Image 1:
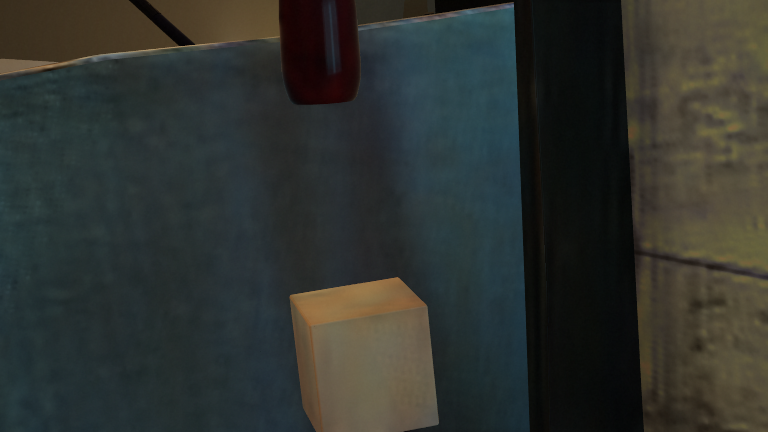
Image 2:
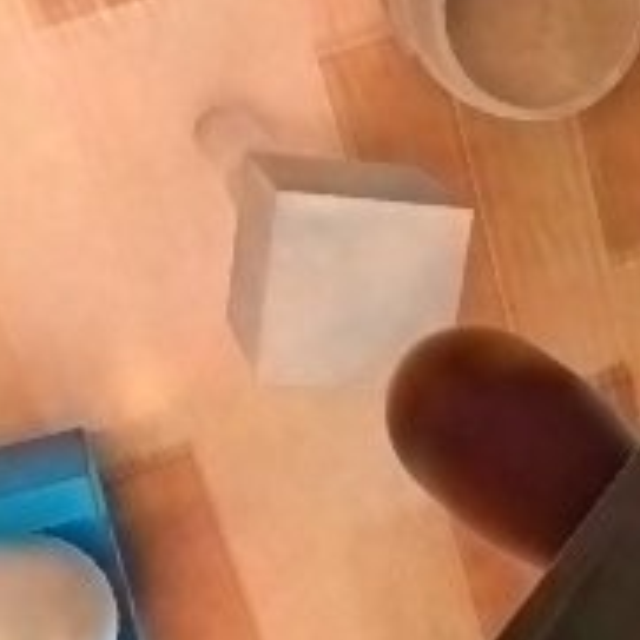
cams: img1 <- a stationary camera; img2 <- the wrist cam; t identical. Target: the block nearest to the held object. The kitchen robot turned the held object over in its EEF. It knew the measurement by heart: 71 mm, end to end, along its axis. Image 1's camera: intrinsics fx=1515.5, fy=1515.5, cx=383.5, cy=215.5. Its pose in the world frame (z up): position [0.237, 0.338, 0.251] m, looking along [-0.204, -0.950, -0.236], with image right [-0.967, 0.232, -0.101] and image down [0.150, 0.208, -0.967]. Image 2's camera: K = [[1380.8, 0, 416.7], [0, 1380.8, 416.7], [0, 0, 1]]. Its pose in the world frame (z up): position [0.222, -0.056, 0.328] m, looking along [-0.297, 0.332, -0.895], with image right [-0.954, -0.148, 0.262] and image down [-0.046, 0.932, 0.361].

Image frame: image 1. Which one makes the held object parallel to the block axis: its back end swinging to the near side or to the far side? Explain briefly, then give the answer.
If it were straight, the held object would be seen about 81° from end-on
It's seen about 85° from end-on
Its back end leans 85 - 81 = 4° to the far side, so its leading end points to the near side
So: near side
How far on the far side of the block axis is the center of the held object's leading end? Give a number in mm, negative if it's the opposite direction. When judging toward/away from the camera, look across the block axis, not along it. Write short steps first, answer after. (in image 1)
Image 1: leading end at (323, 101), block at (356, 299)
Image 2: leading end at (451, 395), block at (365, 296)
Let g be the gap along the axis, d the offset away from image 1's camera, and s the offset to the right in image 1
s ≈ -2.6 mm
In image 1 it looks 47.0 mm out along the axis: 0.96 g + 0.29 d = 47.0
In image 2 it looks 0.6 mm across the axis (right is positive): 0.82 d + 0.57 s = 0.6
Solving: g = 48.2 mm, d = 2.5 mm
So: +2.5
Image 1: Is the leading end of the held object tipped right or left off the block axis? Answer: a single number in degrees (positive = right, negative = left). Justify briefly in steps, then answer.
Leading end at (323, 101)
20 mm back along its center line: (317, 16)
If it were straight, that would be at (313, 16)
The difference has a component of 3.8 px right
At about 4.31 px/mm, that's 3.8 / 4.31 = 0.9 mm
Its back end leans asin(0.9 / 20) = 3° that way, so its leading end points left
So: -3
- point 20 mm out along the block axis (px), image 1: (347, 219)
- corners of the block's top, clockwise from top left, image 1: (288, 294), (399, 275), (428, 305), (309, 325)
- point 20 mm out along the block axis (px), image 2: (400, 340)
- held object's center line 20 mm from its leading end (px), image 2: (524, 454)
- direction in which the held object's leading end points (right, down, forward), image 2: [-0.33, -0.30, 0.90]
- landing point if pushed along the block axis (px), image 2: (353, 275)
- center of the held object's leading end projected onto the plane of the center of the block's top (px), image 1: (345, 297)
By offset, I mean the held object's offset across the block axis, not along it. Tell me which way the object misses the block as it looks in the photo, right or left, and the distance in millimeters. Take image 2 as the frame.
Left, 1.6 millimeters
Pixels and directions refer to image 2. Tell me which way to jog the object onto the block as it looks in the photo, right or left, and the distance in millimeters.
Right, 1.6 millimeters
